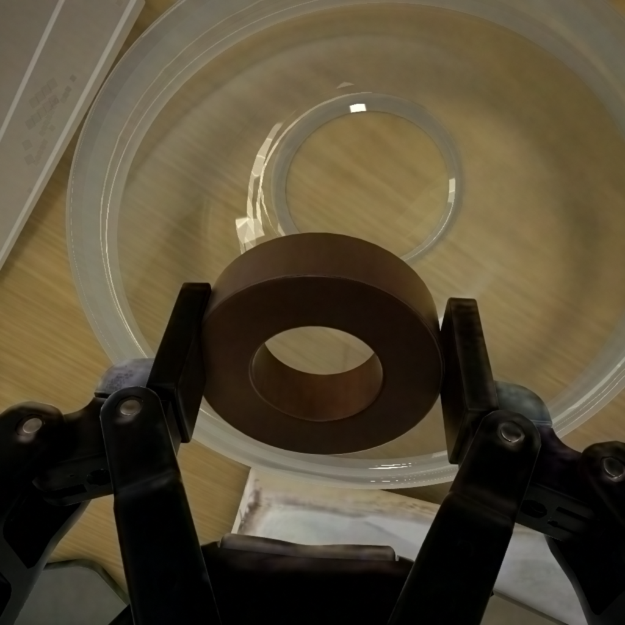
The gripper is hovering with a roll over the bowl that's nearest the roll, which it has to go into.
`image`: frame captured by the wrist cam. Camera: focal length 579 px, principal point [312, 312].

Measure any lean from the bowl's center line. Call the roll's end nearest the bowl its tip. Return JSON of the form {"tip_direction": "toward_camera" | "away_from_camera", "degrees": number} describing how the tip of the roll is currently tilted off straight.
{"tip_direction": "toward_camera", "degrees": 4}
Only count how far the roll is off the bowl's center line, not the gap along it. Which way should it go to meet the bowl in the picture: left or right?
Right
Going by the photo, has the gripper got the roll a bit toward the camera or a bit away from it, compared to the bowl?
A bit away from the camera, 6 mm.
